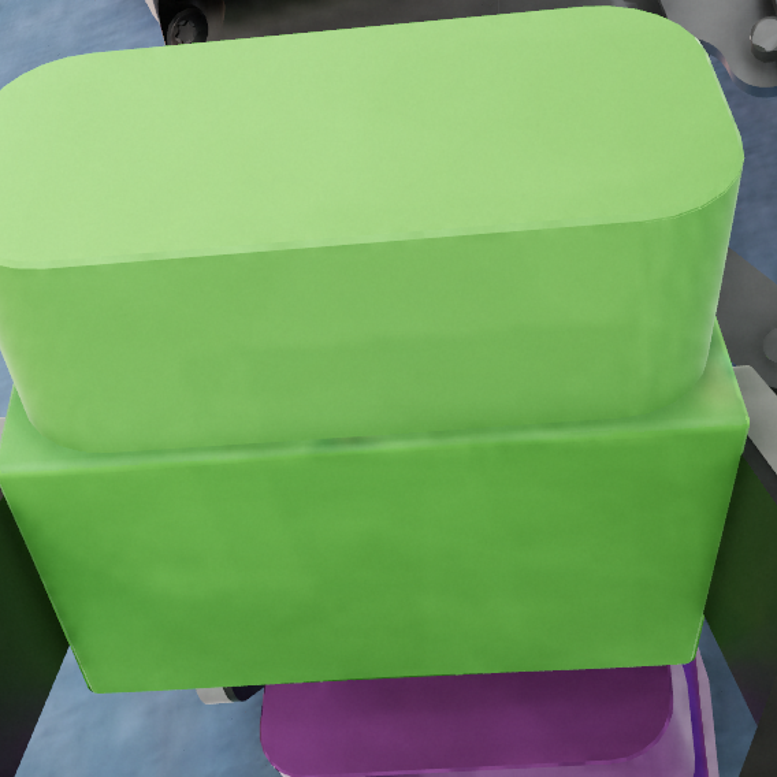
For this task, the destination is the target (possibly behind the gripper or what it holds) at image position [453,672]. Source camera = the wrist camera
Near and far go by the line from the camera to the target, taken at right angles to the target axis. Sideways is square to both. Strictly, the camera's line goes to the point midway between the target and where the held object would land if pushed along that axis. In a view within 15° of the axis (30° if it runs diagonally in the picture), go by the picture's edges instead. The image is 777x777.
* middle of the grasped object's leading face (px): [376, 449]
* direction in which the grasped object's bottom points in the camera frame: [0.11, 0.68, 0.72]
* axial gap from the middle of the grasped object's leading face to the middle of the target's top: 46 mm
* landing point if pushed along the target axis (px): [474, 623]
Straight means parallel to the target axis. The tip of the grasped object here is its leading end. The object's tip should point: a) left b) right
b
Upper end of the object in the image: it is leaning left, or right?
right
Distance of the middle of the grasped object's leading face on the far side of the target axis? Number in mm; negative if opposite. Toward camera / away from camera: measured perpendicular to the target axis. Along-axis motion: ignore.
5
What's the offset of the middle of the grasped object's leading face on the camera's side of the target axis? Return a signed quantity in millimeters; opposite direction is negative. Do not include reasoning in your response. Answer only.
-5
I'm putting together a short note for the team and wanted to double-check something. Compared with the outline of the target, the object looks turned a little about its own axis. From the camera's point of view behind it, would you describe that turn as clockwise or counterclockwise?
Counterclockwise
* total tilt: 15 degrees
